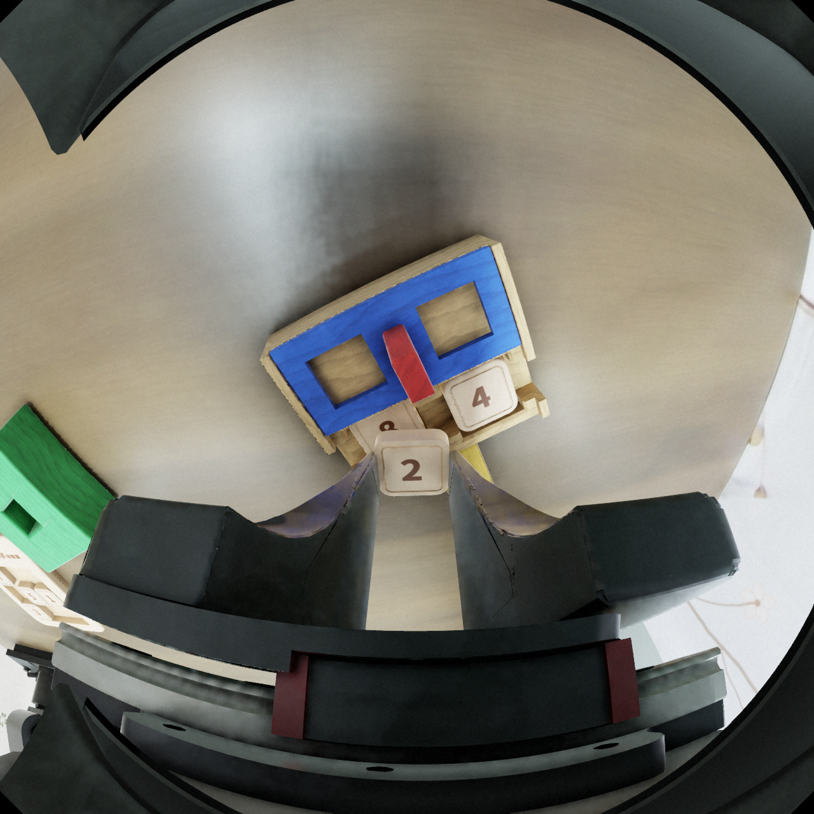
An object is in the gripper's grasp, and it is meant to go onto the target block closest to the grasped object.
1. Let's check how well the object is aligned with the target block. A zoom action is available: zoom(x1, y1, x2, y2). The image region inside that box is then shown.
zoom(310, 370, 500, 560)
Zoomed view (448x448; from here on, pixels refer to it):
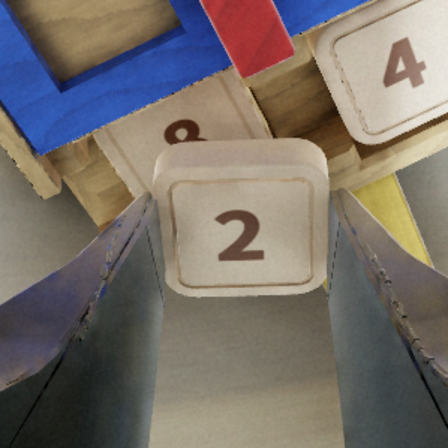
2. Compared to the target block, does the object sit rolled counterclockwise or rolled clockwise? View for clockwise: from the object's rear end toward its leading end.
Clockwise
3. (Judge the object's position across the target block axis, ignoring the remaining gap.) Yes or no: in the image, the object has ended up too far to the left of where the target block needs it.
No
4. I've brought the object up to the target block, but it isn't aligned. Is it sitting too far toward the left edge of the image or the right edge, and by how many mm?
The right edge, 7 mm
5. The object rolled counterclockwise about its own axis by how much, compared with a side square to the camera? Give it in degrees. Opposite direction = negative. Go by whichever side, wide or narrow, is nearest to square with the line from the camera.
3
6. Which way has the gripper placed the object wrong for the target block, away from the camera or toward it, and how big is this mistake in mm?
Away from the camera, 4 mm.
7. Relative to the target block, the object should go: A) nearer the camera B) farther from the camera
A
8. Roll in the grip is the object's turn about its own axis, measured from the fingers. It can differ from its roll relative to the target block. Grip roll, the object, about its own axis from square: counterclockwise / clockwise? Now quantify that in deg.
Counterclockwise, 1 degree
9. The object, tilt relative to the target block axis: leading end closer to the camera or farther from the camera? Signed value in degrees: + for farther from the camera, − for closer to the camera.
4
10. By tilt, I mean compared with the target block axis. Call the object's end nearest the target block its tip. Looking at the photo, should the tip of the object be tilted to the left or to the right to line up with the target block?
To the left.
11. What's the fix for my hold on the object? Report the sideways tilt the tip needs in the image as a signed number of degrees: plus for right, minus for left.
-10°
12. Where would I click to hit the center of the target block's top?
[186, 142]
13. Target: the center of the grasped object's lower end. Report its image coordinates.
[243, 207]
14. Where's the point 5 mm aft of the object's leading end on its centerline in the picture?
[243, 225]
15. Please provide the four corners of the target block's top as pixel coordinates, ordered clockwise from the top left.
[78, 119], [225, 49], [286, 163], [151, 225]
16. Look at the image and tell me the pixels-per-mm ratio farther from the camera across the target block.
4.5
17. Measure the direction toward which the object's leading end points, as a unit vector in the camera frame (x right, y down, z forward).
[0.02, -0.51, 0.86]
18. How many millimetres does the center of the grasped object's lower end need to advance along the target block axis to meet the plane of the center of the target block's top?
16 mm
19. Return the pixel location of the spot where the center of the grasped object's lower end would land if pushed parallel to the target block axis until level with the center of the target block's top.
[227, 151]
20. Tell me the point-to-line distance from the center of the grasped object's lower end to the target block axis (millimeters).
8 mm
